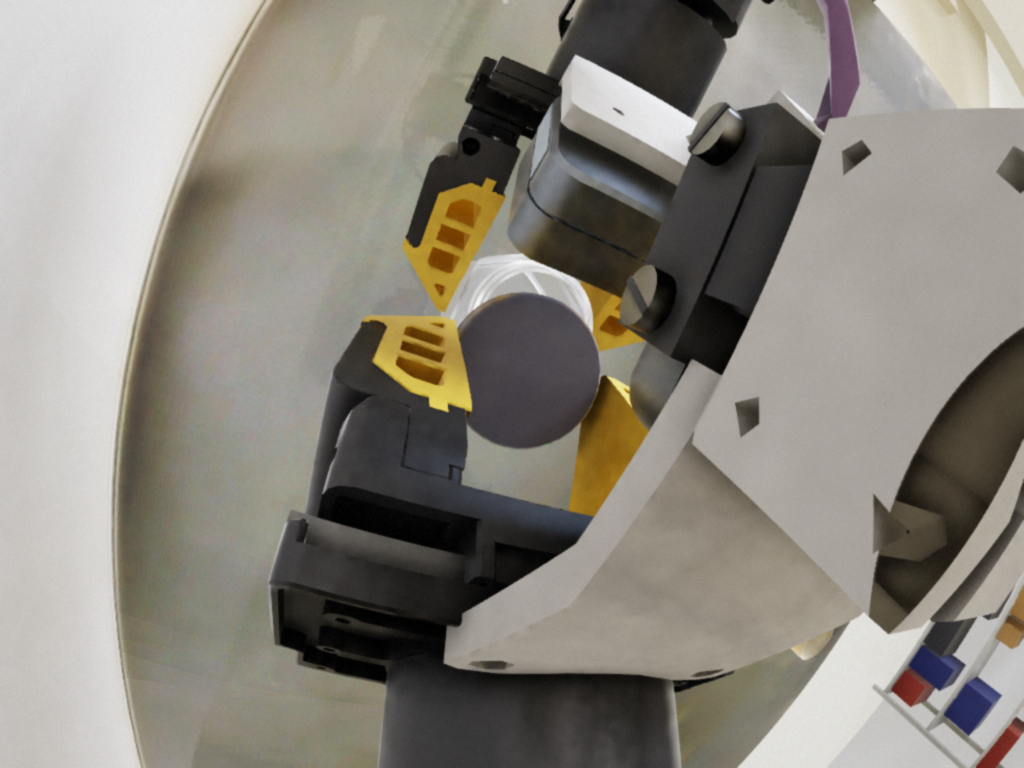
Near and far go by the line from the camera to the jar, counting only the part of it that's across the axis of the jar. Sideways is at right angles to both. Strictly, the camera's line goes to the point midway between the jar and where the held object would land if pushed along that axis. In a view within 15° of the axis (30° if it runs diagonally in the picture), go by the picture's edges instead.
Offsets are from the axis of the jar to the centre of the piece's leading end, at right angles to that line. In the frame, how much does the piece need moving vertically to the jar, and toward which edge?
15 mm, toward the top edge
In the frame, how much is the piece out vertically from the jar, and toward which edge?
15 mm, toward the bottom edge
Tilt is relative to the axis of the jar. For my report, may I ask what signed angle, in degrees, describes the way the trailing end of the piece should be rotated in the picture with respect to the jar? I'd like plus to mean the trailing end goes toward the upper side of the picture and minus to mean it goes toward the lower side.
-3.1°
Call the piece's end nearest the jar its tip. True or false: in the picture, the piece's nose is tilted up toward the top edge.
False
